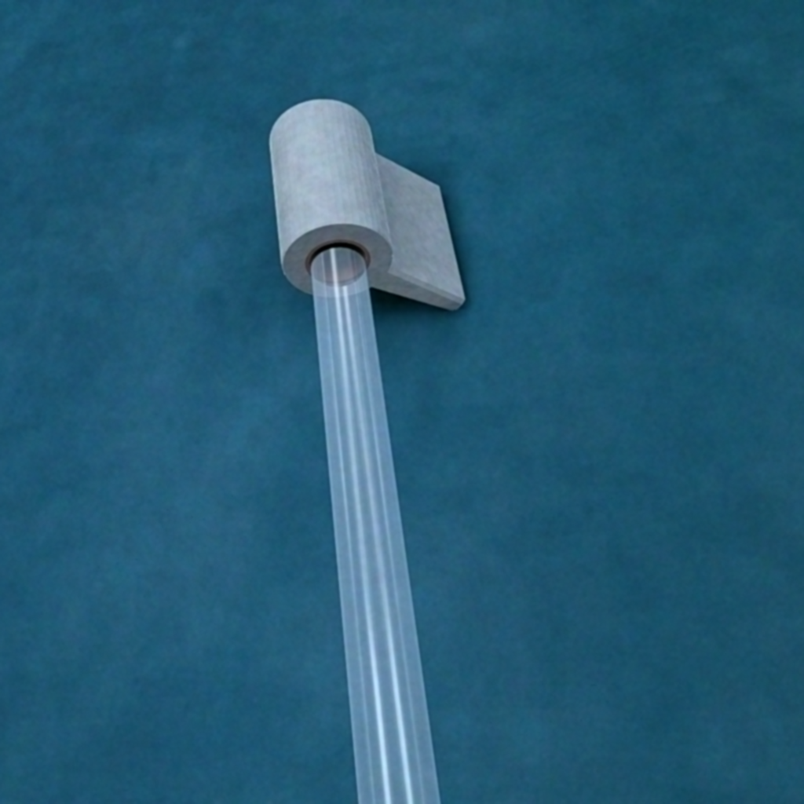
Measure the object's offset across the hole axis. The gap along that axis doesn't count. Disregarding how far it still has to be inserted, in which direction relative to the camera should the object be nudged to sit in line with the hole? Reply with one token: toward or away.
toward
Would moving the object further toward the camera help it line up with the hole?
Yes
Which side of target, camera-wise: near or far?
Far.
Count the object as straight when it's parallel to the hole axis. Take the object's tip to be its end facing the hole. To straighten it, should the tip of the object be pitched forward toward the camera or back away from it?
The tip should be pitched forward toward the camera.
